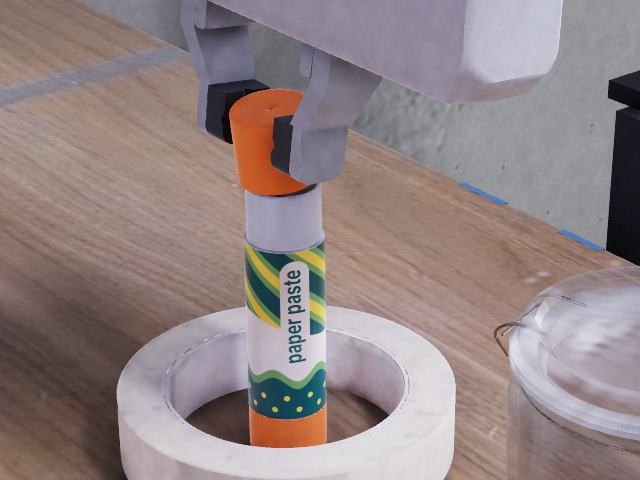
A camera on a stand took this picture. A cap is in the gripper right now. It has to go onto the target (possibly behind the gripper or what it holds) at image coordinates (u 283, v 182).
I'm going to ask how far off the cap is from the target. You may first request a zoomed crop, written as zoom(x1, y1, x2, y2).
zoom(200, 70, 360, 230)
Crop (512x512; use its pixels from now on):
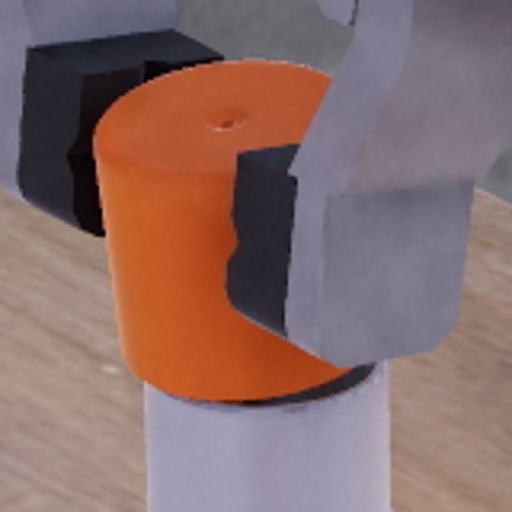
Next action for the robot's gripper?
Swing the cap's back end 5 degrees right and 5 degrees away from the camera, pivoting on its lower end. Shift the cap 1.1 mm right and 1.6 mm towards the camera. Then push it straight on.
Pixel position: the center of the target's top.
(265, 359)
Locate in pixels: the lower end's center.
(254, 334)
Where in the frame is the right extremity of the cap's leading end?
(386, 320)
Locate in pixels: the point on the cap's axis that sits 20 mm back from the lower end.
(231, 156)
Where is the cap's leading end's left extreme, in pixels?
(121, 347)
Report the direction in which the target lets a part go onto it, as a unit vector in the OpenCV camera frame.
[0.01, 0.90, 0.44]
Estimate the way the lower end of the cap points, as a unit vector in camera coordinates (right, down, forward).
[0.10, 0.85, 0.52]
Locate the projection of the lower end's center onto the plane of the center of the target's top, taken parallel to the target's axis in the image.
(254, 353)
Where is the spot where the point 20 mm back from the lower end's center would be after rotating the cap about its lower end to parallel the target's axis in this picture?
(250, 147)
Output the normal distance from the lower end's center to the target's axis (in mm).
1.9 mm
